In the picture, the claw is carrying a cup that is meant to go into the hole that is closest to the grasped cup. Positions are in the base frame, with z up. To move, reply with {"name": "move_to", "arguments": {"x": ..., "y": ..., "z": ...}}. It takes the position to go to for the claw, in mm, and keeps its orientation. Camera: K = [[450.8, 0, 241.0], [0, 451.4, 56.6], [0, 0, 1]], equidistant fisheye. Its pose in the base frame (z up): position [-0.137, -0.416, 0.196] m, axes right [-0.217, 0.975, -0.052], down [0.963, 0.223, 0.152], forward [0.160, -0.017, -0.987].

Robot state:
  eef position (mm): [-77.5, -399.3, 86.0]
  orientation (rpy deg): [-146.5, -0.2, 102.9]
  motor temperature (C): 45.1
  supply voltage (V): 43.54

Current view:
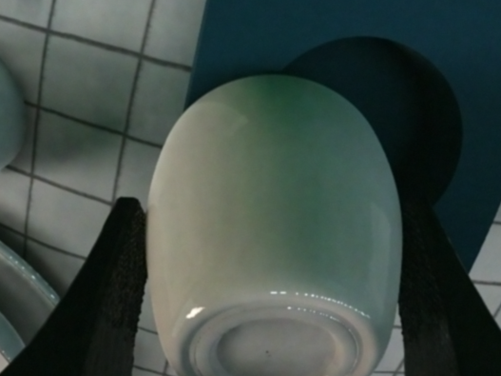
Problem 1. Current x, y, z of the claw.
[-77.5, -399.3, 86.0]
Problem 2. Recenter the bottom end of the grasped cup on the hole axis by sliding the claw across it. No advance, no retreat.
{"name": "move_to", "arguments": {"x": -94.0, "y": -372.8, "z": 86.0}}
